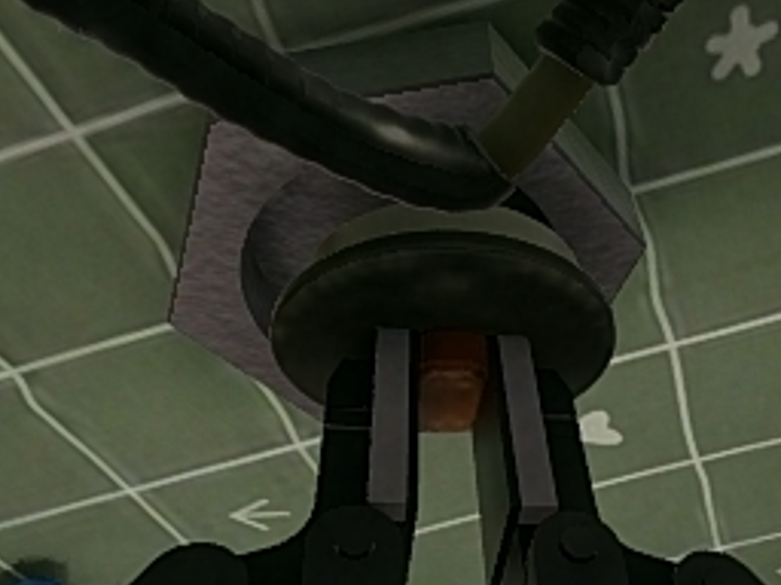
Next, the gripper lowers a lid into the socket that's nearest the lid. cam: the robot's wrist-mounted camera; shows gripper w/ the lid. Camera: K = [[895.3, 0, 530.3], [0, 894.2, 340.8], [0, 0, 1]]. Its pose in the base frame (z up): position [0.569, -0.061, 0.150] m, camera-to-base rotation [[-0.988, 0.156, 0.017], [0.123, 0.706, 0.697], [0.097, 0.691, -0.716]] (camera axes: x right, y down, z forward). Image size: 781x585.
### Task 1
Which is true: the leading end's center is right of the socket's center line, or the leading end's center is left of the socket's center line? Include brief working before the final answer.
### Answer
Leading end at (446, 289), socket at (405, 286)
Gap along the axis ≈ 6.8 mm
Pushed straight in, it lands at (444, 265)
Its miss has a component of 39.6 px right
Scale that way ≈ 5.37 px/mm
Offset = 39.6 / 5.37 = 7.4 mm
Final answer: right
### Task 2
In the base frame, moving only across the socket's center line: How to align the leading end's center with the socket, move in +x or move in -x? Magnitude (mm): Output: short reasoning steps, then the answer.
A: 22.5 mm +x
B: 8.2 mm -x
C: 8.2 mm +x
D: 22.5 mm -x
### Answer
Move right ≈ -7.4 mm, along [-0.98, 0.19, 0.00]
Move away from the camera ≈ 4.9 mm, along [0.19, 0.98, 0.00]
x: -7.4 × -0.98 + 4.9 × 0.19 = 8.2 mm
Final answer: C
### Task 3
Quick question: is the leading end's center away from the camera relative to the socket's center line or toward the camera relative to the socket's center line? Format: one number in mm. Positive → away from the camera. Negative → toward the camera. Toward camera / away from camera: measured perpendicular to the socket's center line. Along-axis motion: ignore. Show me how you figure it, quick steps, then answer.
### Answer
Leading end at (446, 289), socket at (405, 286)
Gap along the axis ≈ 6.8 mm
Pushed straight in, it lands at (444, 265)
Its miss has a component of 20.3 px toward the camera
Scale that way ≈ 4.12 px/mm
Offset = 20.3 / 4.12 = 4.9 mm
Final answer: -4.9
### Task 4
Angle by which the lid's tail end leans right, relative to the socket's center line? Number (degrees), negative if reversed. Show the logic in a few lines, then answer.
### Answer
Leading end at (446, 289)
20 mm back along its center line: (446, 384)
If it were straight, that would be at (449, 368)
The difference has a component of 2.7 px left
At about 6.03 px/mm, that's 2.7 / 6.03 = 0.4 mm
Its tail end leans asin(0.4 / 20) = 1° that way, so its leading end points right
Final answer: -1
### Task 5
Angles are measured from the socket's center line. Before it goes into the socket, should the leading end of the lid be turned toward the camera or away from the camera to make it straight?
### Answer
away
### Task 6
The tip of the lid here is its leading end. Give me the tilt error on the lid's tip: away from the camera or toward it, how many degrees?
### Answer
Toward the camera, 13°
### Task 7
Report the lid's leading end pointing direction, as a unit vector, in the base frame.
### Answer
[-0.06, -0.22, -0.97]
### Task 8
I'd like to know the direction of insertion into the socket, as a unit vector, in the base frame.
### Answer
[0.00, 0.00, -1.00]
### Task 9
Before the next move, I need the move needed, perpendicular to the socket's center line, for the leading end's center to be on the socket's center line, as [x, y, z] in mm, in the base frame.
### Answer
[8.2, 3.4, 0.0]
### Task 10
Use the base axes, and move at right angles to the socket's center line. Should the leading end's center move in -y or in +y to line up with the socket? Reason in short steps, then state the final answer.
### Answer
Move right ≈ -7.4 mm, along [-0.98, 0.19, 0.00]
Move away from the camera ≈ 4.9 mm, along [0.19, 0.98, 0.00]
y: -7.4 × 0.19 + 4.9 × 0.98 = 3.4 mm
Final answer: +y
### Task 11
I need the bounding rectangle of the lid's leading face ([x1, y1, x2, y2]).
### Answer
[306, 196, 581, 361]
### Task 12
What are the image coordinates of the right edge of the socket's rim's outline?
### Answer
(563, 284)
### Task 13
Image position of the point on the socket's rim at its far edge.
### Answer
(409, 395)
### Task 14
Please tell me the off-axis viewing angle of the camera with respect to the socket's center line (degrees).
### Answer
40°
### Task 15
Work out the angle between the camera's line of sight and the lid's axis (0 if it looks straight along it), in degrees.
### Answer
53°
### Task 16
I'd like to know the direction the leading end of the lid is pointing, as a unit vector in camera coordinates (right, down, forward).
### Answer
[-0.06, -0.84, 0.55]
